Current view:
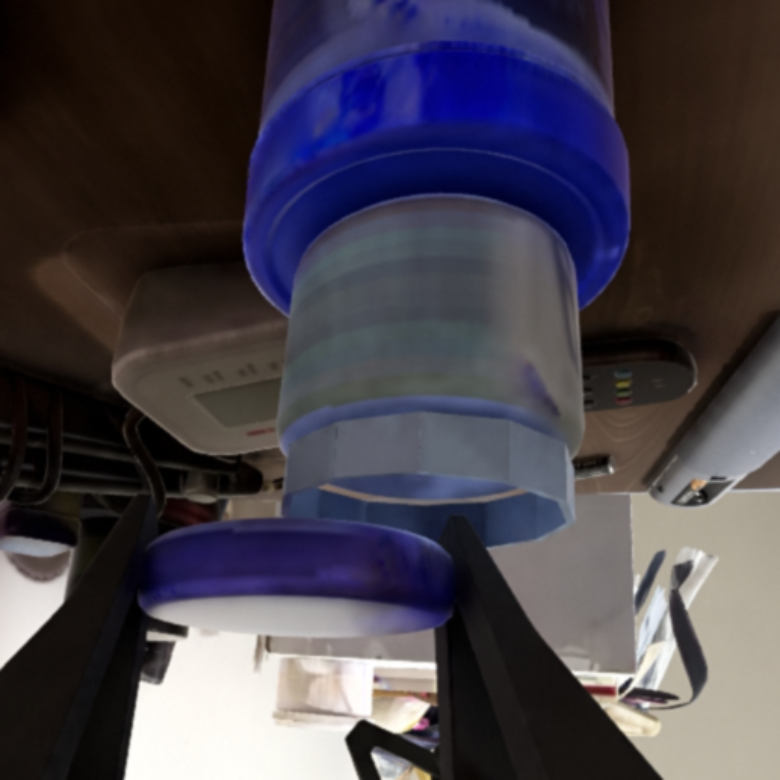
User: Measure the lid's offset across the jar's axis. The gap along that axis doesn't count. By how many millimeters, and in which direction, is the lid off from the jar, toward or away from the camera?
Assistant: 7 mm away from the camera
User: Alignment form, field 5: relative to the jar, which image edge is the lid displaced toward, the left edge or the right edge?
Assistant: Left edge
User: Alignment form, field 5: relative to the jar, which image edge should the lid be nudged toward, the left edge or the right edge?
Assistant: Right edge
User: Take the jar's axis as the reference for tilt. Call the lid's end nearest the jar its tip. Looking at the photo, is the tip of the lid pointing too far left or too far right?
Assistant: It's pointing too far left.
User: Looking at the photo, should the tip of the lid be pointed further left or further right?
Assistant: It should be pointed further right.
